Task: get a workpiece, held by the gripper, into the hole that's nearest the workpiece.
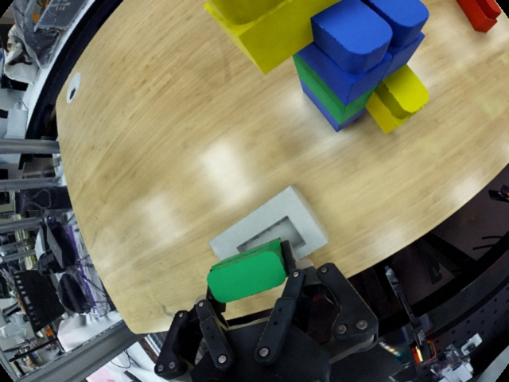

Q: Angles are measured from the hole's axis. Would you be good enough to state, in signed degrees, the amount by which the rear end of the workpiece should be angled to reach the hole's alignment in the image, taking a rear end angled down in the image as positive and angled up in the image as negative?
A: +12.0°

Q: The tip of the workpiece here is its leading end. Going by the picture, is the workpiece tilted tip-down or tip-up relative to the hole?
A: tip-down

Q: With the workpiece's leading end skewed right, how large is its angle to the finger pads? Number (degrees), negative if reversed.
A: -0.6

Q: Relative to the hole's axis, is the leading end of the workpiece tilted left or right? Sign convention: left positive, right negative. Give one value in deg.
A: +7.9

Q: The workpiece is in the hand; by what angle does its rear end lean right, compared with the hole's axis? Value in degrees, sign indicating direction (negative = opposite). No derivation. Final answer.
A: +7.9

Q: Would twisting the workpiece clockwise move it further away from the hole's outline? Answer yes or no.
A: Yes

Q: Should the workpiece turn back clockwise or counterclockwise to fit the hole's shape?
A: counterclockwise

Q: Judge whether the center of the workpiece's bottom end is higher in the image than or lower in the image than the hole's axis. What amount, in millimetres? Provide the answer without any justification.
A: Lower, 15.8 mm

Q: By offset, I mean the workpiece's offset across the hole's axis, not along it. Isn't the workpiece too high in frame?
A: No

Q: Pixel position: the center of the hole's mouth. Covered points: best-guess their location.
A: [269, 246]

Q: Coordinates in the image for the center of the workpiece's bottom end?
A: [257, 262]

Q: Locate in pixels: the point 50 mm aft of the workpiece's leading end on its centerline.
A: [246, 275]

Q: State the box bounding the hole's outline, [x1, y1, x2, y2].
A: [236, 215, 306, 273]

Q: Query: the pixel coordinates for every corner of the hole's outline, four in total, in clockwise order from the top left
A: [236, 247], [287, 215], [306, 244], [253, 273]

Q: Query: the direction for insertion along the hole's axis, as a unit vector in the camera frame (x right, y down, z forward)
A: [0.31, -0.08, 0.95]

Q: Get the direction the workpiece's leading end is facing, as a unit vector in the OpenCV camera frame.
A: [0.17, 0.12, 0.98]

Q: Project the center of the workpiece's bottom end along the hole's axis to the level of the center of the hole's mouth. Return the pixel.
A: [259, 259]
